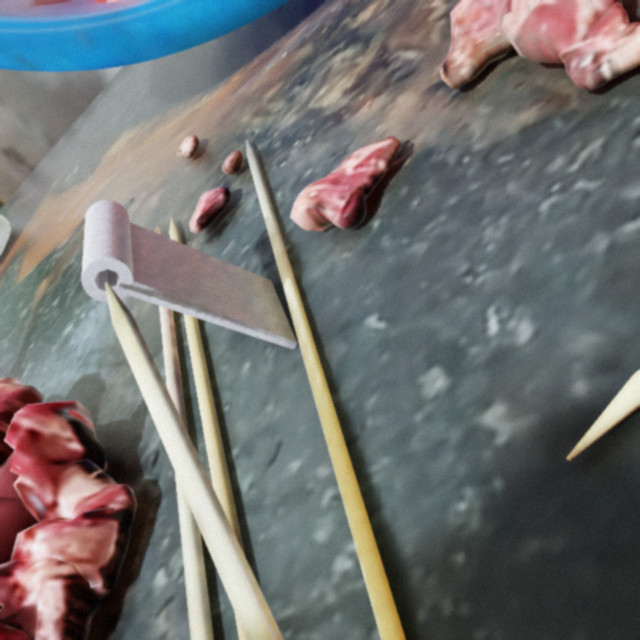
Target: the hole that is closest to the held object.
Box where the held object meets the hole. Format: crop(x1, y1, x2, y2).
crop(50, 240, 160, 350)
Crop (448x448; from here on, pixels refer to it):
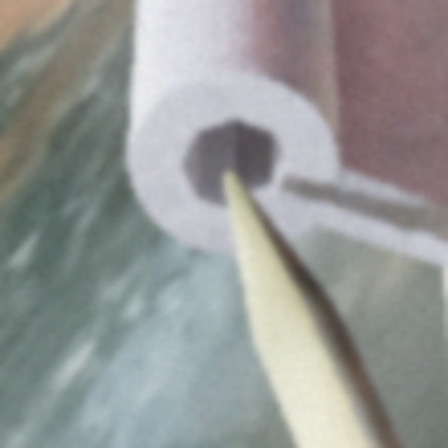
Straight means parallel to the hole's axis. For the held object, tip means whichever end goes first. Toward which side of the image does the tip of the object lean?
Left
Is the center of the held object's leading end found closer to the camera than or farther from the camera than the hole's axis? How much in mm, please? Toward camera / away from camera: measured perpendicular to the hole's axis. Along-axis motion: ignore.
0 mm
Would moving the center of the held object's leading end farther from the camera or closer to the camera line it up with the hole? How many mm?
0 mm
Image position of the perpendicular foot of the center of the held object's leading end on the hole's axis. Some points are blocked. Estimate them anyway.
x=235, y=174
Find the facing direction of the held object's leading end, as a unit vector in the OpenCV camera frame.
[-0.44, -0.57, 0.69]
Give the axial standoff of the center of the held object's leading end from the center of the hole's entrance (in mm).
1 mm
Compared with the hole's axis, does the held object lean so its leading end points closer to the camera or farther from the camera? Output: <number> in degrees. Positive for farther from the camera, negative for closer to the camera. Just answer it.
-6.7
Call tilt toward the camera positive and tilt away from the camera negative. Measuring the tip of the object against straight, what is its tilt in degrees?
+6.7°
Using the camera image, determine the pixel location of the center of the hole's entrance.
x=235, y=165
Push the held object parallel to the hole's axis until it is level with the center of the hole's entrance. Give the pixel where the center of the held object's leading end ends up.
x=230, y=166
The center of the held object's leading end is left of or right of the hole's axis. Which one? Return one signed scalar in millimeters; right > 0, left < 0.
0
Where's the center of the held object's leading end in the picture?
x=230, y=175
